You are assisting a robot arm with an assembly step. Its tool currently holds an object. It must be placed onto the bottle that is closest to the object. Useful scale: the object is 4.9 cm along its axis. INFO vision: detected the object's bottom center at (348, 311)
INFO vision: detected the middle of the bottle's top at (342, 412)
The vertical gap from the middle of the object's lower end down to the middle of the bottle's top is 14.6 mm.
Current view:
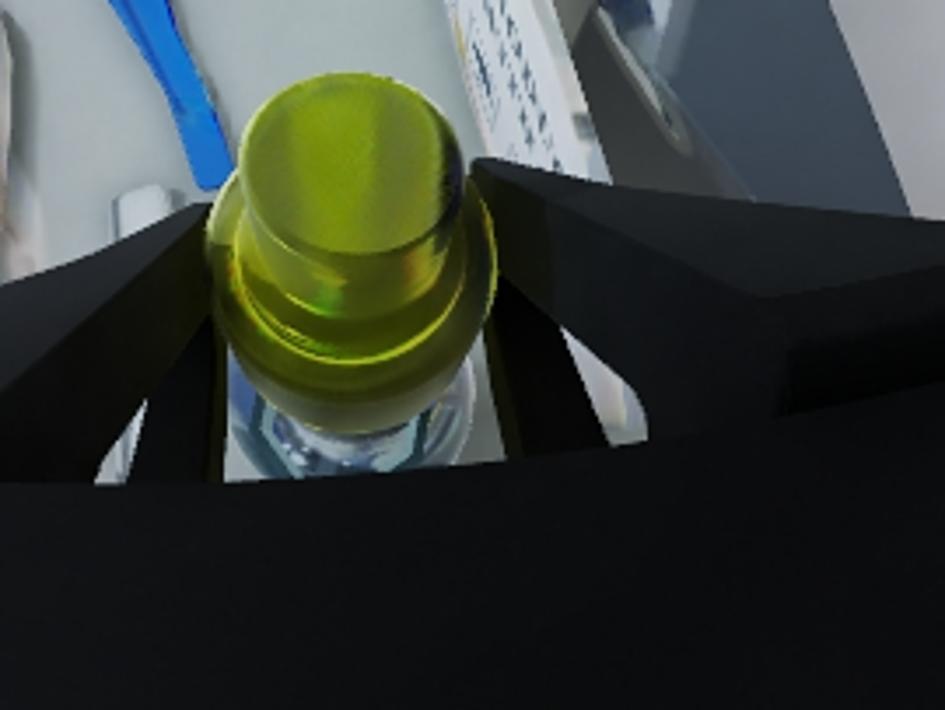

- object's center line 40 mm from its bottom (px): (351, 202)
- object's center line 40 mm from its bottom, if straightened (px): (349, 253)
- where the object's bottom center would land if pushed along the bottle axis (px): (348, 325)
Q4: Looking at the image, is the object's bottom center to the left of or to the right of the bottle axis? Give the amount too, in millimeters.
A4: right, 0.9 mm
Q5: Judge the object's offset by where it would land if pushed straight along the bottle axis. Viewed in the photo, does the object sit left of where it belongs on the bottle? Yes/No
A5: No
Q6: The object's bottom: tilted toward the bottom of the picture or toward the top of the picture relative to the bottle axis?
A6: down
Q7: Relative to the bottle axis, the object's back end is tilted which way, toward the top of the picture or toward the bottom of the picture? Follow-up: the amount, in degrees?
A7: up, 6°
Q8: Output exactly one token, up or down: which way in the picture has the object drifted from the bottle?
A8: up
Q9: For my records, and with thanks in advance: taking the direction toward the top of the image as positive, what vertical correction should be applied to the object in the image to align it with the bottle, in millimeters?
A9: -11.3 mm
